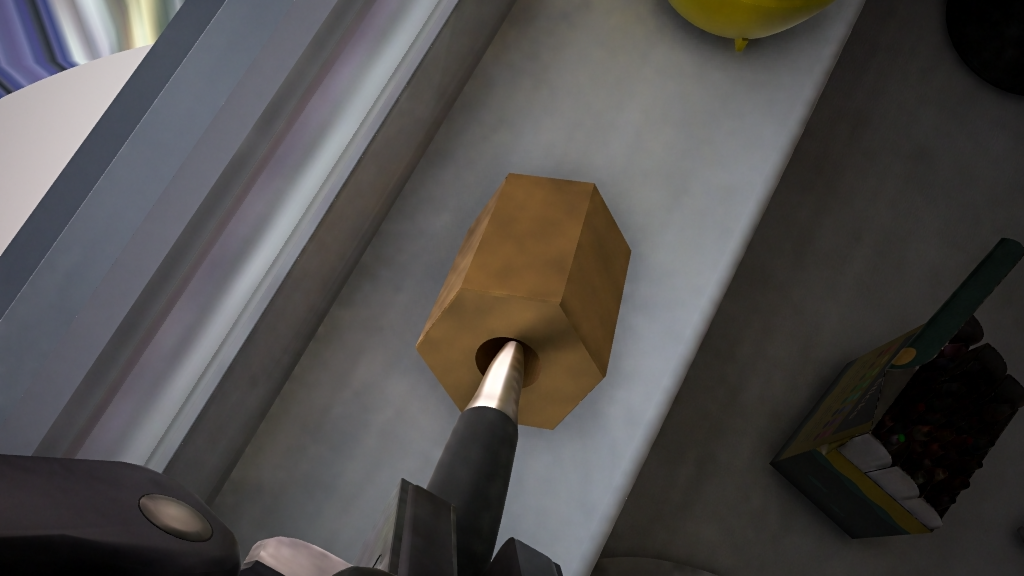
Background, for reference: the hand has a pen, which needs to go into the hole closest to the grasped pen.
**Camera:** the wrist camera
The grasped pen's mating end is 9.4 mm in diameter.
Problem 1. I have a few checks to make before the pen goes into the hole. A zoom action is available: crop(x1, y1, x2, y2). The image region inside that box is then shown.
crop(350, 250, 610, 510)
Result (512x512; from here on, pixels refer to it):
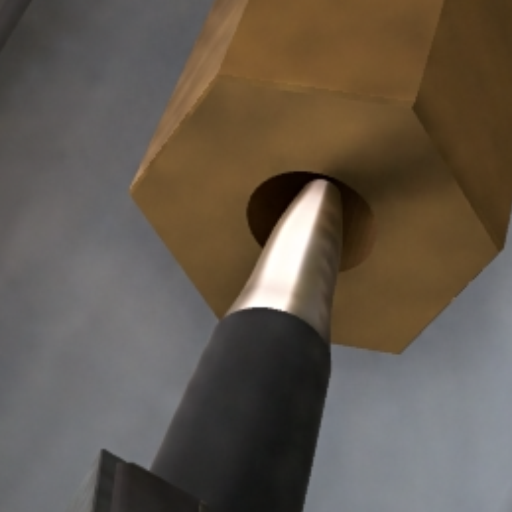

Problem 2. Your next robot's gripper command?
Swing the pen's rear end 7 degrees away from the camera, pivoting on its leading end. Move the pen 5 mm away from the camera. Then slide it straight in.

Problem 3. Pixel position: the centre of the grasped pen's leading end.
[322, 194]

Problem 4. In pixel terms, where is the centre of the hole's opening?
[311, 223]

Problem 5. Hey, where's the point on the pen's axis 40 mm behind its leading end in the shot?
[223, 498]

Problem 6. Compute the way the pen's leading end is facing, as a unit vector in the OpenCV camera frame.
[0.18, -0.50, 0.85]

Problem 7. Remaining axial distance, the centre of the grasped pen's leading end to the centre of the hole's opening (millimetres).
1 mm

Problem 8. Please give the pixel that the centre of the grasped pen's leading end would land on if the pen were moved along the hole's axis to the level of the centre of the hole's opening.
[325, 185]
